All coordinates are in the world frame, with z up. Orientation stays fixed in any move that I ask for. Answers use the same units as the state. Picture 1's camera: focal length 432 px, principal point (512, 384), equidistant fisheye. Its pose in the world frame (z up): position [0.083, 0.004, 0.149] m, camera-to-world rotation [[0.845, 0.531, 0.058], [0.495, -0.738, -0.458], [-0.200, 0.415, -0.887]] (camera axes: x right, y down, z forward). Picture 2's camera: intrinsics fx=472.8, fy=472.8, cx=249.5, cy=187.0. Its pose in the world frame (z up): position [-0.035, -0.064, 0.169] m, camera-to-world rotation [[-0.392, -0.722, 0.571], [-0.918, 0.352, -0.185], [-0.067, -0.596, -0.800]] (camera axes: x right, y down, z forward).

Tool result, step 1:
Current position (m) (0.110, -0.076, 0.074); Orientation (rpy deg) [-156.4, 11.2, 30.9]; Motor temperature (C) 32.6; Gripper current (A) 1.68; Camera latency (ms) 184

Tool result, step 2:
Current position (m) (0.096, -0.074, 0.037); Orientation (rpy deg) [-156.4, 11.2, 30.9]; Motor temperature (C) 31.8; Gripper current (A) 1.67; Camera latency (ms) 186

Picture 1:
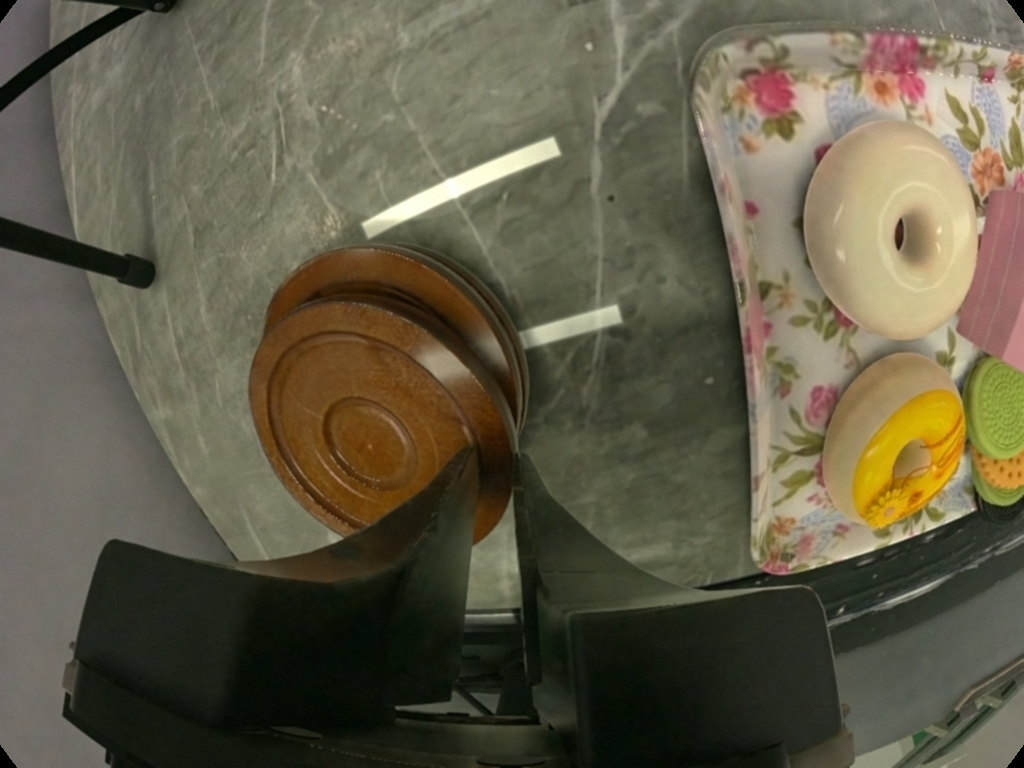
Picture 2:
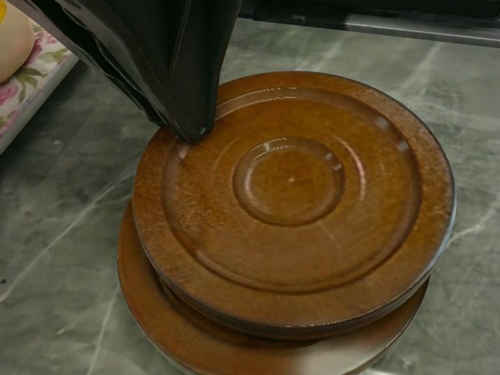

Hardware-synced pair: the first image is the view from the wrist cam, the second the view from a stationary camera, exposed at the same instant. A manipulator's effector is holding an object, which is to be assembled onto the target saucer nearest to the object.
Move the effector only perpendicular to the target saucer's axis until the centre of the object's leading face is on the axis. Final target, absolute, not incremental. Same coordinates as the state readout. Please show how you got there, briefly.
Now at (0.096, -0.074, 0.037)
Move by (-0.009, 0.012, 0.000)
x: 0.096 - 0.009 = 0.087
y: -0.074 + 0.012 = -0.062
z: 0.037 + 0.000 = 0.037
Answer: (0.087, -0.062, 0.037)
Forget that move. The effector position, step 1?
(0.110, -0.076, 0.074)
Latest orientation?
[-156.4, 11.2, 30.9]
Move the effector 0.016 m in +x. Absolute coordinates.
(0.112, -0.074, 0.037)
